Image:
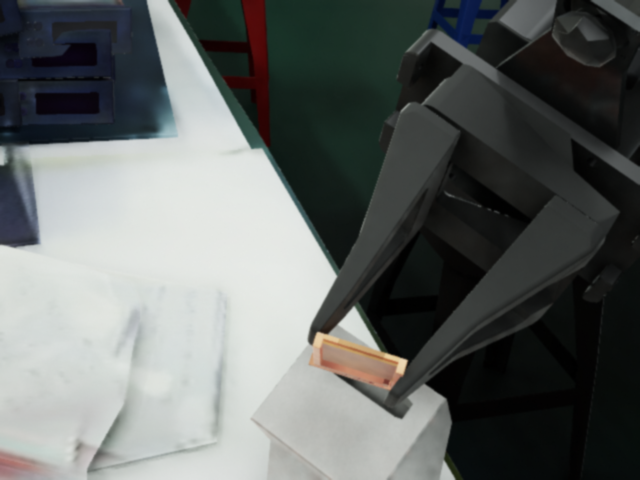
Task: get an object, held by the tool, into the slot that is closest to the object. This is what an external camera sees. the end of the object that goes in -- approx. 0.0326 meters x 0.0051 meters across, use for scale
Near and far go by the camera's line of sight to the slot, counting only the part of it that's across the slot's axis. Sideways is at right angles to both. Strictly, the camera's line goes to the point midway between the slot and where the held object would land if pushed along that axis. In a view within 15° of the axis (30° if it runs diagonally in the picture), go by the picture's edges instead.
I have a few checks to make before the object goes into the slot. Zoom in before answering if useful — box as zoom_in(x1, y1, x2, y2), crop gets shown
zoom_in(260, 270, 430, 440)
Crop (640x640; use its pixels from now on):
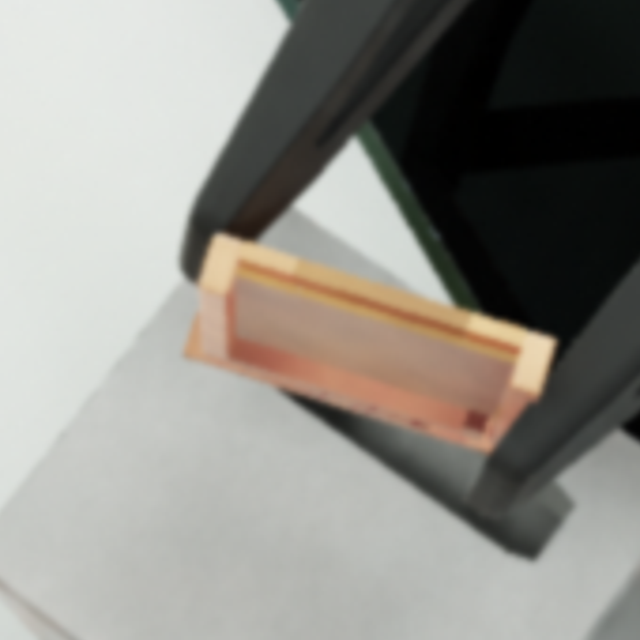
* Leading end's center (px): [362, 390]
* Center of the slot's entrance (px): [402, 424]
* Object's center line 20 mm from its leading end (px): [370, 349]
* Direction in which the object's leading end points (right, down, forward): [0.00, 0.31, 0.95]
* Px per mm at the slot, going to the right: 10.6
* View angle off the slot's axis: 19°
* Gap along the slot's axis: 16.4 mm
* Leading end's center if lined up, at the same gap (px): [376, 370]
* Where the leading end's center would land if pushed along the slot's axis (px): [388, 443]

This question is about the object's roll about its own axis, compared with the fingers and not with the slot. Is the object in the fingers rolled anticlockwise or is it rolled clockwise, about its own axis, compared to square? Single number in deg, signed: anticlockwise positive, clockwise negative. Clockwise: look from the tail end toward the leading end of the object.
21

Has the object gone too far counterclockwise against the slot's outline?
Yes

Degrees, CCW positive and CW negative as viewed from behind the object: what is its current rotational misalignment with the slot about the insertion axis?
20°

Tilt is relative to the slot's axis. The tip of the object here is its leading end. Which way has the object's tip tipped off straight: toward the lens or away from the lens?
Away from the lens, by 11°.

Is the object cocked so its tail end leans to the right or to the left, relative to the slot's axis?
Right

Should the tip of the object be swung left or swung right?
It should be swung right.
